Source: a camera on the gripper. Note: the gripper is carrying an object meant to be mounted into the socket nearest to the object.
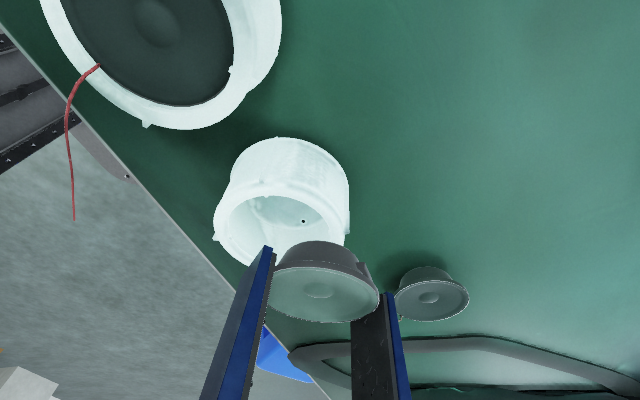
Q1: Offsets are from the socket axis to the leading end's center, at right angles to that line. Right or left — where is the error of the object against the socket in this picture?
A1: Right
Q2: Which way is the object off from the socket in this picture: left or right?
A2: right
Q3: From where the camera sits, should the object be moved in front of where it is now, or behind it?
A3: in front
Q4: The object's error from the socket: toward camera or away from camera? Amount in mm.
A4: Away from camera, 2 mm.
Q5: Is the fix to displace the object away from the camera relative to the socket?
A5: No
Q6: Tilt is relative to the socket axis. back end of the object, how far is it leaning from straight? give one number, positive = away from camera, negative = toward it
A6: +7.2°
